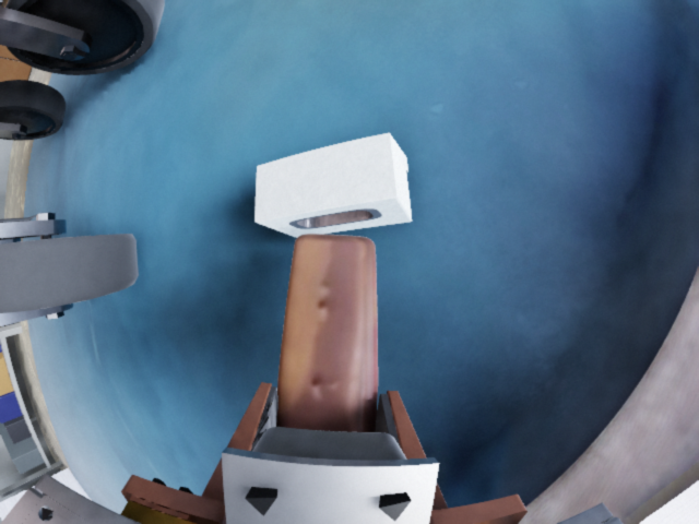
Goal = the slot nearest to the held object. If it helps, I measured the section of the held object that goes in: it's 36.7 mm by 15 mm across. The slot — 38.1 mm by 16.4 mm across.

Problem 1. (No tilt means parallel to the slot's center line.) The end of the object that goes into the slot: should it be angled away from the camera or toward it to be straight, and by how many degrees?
Toward the camera, 7°
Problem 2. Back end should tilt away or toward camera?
away
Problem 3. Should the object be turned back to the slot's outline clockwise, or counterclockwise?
counterclockwise
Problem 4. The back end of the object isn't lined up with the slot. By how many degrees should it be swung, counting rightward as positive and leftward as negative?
+6°
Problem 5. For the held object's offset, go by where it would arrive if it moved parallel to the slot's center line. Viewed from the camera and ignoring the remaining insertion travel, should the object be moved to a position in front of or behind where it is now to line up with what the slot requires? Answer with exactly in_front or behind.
behind
